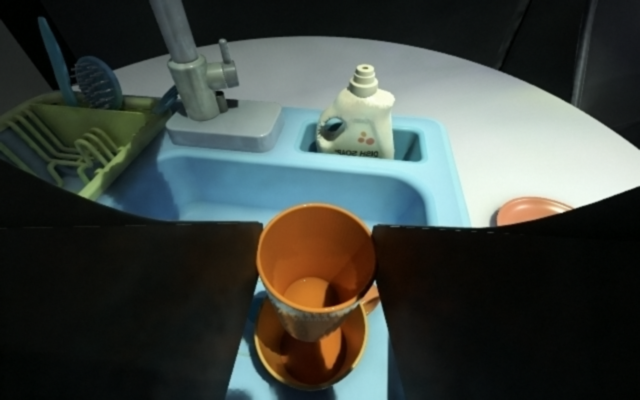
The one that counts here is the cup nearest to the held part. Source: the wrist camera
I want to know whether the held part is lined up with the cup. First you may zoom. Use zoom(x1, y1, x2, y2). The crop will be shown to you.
zoom(180, 160, 420, 400)
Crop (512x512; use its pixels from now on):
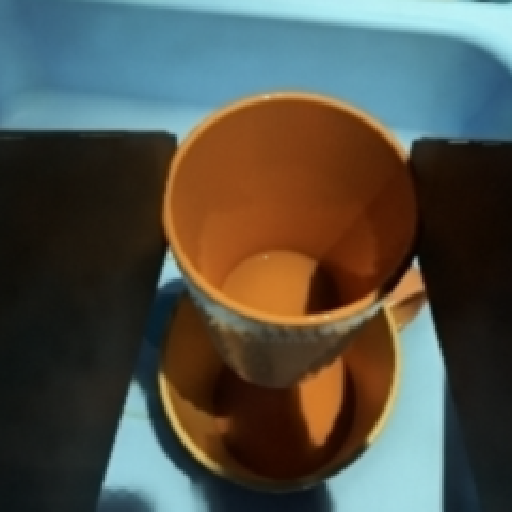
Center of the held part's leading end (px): (279, 315)
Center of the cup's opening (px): (279, 347)
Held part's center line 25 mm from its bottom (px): (285, 267)
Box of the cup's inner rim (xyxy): [164, 243, 393, 479]
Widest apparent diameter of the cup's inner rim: 238 px
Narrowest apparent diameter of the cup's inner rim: 227 px
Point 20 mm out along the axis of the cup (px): (276, 314)
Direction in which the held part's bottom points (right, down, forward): [-0.07, 0.65, 0.76]
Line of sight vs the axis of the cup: 19.3 degrees
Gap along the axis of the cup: 18.2 mm
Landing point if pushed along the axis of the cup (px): (282, 345)
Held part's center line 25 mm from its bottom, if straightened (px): (274, 263)
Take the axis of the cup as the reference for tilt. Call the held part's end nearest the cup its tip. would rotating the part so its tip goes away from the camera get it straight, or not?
no
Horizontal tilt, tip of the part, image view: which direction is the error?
Left
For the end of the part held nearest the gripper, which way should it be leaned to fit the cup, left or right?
left
